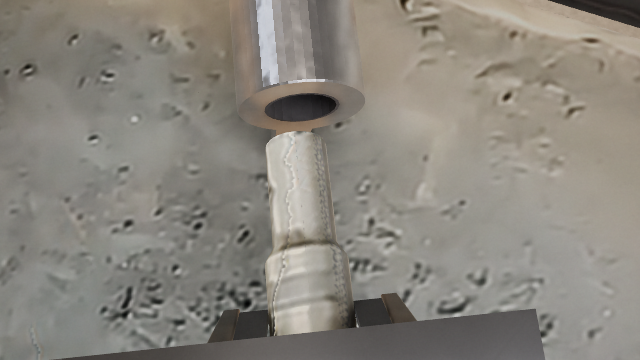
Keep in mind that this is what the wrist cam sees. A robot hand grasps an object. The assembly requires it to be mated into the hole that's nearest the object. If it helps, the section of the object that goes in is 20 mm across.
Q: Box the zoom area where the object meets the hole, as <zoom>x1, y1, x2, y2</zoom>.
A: <zoom>120, 0, 480, 360</zoom>
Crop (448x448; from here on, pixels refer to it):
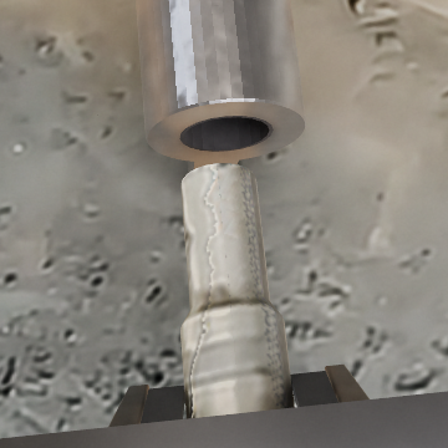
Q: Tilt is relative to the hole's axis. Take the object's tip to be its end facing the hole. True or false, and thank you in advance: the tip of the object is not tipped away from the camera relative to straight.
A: False
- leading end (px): (218, 179)
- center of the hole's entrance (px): (226, 134)
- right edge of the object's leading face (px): (255, 176)
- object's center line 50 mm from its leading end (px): (238, 387)
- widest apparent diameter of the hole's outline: 86 px
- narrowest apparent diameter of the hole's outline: 32 px
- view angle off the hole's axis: 68 degrees
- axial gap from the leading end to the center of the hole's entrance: 11.3 mm
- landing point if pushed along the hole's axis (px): (214, 135)
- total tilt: 8 degrees
